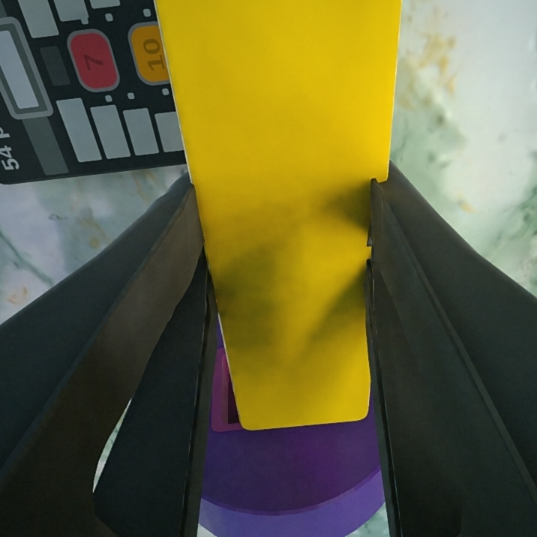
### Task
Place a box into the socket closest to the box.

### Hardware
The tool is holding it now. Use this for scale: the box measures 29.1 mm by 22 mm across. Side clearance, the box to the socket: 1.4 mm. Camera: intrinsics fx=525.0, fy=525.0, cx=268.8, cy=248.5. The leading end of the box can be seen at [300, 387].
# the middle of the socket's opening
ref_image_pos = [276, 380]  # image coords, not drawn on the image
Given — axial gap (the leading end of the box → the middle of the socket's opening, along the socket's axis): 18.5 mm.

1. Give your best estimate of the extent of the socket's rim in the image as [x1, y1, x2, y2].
[221, 341, 338, 424]
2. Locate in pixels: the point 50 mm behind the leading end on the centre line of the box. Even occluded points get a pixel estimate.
[289, 225]
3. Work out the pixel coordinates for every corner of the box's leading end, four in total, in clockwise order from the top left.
[240, 356], [351, 346], [368, 422], [242, 434]
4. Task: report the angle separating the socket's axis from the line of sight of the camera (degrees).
36.9 deg
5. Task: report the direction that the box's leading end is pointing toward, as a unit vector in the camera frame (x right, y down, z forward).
[0.08, 0.76, 0.65]
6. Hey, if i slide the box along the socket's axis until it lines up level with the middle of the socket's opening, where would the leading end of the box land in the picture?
[304, 429]
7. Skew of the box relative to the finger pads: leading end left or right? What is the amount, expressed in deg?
Right, 0.1 deg
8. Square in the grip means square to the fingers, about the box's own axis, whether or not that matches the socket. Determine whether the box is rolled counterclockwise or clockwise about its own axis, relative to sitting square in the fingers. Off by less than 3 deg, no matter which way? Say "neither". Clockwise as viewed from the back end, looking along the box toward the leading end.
Counterclockwise
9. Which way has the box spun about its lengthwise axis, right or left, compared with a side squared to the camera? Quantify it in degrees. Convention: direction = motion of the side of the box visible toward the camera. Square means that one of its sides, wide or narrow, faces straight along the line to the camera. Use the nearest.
Right, 2.7 deg
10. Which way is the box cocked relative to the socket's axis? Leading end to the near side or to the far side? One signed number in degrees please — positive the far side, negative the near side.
1.3
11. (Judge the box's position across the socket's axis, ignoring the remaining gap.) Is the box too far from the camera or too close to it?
Too close to the camera, by 17 mm.
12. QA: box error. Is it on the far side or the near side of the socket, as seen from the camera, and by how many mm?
Near side, 17 mm
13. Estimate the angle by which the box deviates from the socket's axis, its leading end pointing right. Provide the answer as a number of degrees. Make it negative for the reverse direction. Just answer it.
-1.5
